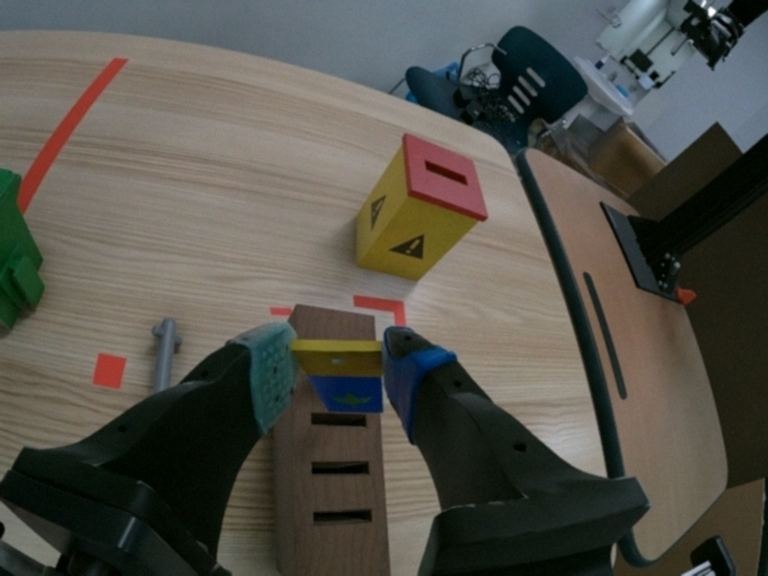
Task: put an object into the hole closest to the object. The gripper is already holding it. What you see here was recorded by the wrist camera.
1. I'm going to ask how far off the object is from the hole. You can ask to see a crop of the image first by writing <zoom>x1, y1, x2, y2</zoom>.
<zoom>230, 206, 600, 576</zoom>
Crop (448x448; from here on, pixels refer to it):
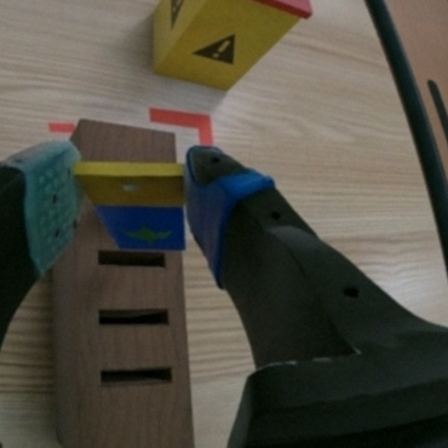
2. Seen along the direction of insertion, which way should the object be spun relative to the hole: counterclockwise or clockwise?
It should be spun counterclockwise.
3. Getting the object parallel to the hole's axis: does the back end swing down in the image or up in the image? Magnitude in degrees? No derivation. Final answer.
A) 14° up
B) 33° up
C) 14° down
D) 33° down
C
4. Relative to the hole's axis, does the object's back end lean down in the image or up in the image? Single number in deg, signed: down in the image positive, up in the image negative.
-14
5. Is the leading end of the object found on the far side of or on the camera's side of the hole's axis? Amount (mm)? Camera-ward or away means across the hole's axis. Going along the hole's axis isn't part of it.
far side, 5.1 mm
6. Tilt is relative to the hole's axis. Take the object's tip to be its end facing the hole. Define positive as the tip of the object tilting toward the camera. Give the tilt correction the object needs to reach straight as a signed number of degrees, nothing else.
22
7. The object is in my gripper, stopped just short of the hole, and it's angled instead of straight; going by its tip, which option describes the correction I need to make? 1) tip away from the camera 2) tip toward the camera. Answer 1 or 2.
2
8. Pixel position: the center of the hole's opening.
(131, 259)
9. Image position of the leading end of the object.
(152, 246)
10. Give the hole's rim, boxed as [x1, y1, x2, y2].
[96, 249, 165, 268]
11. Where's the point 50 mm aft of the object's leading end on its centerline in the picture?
(138, 204)
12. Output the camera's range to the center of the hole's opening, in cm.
18.8 cm
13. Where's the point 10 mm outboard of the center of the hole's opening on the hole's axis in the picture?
(140, 255)
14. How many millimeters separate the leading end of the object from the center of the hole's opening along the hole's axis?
12.9 mm
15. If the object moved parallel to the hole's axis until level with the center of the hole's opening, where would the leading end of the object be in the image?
(140, 252)
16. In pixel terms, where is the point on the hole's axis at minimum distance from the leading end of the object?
(142, 253)
